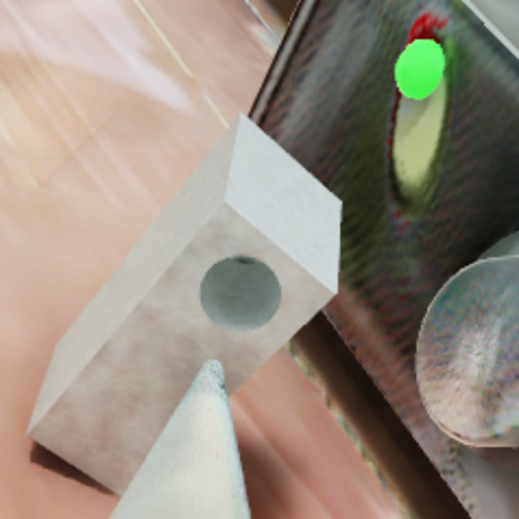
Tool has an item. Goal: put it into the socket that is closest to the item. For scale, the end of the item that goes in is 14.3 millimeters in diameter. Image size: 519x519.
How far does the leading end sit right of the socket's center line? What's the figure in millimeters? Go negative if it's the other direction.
-3.0
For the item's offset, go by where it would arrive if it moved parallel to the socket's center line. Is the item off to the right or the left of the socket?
It's off to the left.
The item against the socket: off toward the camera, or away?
away
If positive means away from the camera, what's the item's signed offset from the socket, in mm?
+12.0 mm
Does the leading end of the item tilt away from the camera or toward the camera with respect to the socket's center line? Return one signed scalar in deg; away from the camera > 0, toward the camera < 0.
-0.3
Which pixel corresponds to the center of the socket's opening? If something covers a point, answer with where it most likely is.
[240, 294]
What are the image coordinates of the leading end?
[214, 362]
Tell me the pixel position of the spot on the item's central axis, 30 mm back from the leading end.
[196, 457]
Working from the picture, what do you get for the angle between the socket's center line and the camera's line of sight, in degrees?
30.9°
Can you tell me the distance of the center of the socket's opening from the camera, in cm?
21.2 cm
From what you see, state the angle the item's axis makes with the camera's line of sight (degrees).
34.8°
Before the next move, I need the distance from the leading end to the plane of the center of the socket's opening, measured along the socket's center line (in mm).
6.2 mm
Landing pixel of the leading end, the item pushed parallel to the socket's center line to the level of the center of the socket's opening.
[216, 345]
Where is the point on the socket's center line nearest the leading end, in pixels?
[237, 312]
